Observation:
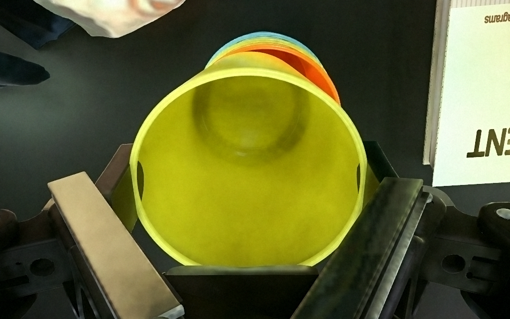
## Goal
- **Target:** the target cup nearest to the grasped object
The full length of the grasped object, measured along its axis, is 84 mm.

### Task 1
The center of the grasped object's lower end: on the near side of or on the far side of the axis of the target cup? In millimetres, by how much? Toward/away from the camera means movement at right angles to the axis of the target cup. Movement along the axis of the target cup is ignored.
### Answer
8 mm to the near side
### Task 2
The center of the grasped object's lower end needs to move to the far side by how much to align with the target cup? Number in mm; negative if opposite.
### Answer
8
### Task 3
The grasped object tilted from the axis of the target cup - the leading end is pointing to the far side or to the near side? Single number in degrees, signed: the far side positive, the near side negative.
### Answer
-0.6
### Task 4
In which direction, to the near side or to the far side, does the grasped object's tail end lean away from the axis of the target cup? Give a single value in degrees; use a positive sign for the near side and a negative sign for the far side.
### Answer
-0.6
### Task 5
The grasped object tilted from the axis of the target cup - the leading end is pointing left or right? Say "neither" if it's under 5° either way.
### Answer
neither
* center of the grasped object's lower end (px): [250, 107]
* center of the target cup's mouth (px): [264, 123]
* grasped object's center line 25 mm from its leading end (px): [250, 125]
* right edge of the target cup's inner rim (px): [337, 123]
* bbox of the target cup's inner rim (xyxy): [192, 48, 338, 187]
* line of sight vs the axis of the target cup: 19.1°
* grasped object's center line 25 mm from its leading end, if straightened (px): [249, 124]
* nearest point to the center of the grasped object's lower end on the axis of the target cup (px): [264, 123]
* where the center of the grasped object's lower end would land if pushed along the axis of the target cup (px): [250, 107]
